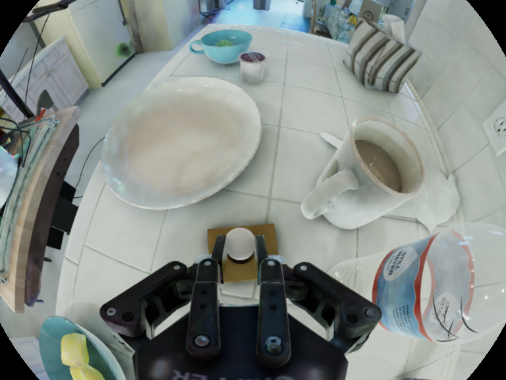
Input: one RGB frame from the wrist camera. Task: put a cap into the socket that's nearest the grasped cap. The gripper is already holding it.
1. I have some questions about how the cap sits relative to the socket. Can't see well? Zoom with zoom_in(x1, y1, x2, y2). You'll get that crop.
zoom_in(180, 210, 280, 310)
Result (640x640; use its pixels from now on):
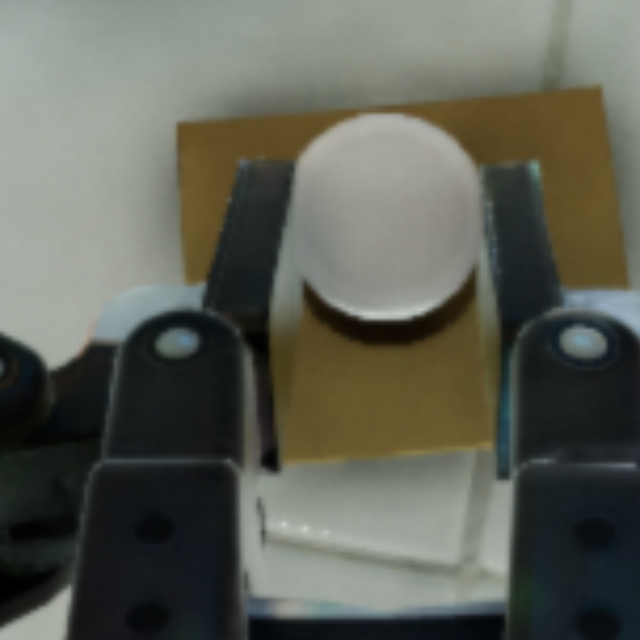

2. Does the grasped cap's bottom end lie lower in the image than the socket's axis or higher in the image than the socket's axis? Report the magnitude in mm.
lower, 1 mm

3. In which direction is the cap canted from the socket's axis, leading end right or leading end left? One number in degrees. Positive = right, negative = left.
-1
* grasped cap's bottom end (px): (385, 223)
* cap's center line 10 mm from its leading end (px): (385, 214)
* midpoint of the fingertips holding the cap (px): (386, 230)
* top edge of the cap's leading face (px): (387, 127)
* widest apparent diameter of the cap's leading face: 197 px
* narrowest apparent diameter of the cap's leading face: 192 px
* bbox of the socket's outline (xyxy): [286, 149, 487, 345]
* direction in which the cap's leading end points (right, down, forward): [-0.06, 0.37, 0.93]
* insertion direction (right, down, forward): [-0.04, 0.42, 0.91]
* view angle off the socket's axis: 8°

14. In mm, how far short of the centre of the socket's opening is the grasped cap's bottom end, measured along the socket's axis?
Can't tell exactly when looking along the axis: about 12 to 33 mm. A look from the side would help.
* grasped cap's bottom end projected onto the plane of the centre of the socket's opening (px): (389, 249)
